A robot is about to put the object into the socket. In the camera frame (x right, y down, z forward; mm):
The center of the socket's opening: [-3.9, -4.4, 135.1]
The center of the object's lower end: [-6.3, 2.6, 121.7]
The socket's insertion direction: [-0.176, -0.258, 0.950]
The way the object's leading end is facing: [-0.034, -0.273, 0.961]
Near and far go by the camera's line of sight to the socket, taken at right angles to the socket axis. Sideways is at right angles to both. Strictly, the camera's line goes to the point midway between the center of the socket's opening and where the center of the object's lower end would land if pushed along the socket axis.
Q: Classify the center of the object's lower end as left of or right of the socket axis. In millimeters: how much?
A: Left, 5.9 mm

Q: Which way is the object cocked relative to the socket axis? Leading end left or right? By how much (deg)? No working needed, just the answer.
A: Right, 7.6 deg

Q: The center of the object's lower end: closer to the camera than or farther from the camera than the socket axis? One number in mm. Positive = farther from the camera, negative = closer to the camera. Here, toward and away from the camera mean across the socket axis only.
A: 0.6
